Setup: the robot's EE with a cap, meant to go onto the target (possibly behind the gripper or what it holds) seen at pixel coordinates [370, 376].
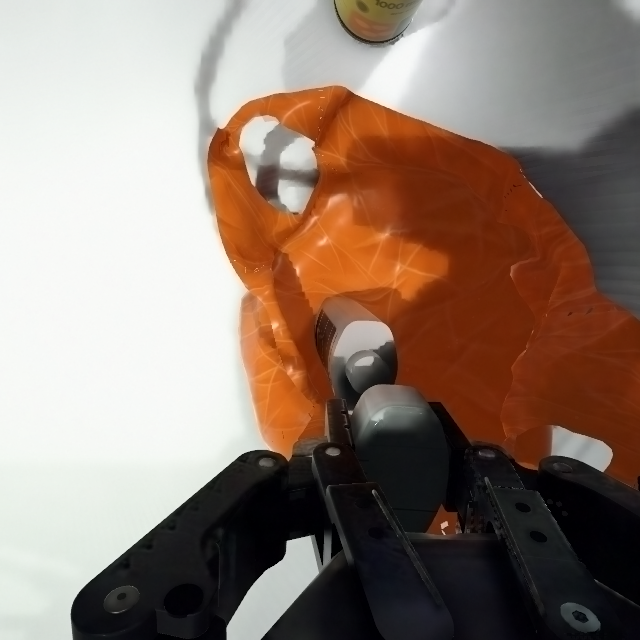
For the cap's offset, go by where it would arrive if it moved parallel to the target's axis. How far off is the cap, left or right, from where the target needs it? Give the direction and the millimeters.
2.5 mm left
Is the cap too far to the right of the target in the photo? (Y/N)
N
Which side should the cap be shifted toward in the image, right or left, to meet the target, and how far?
Right, 2.5 mm
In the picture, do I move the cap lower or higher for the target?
Move it higher in the picture.
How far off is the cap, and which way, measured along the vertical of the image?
12.5 mm toward the bottom
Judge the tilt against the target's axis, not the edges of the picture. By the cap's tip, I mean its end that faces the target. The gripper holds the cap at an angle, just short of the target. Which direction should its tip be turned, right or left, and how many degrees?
Left, 4 degrees
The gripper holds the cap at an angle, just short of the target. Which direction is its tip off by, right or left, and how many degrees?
Right, 4 degrees
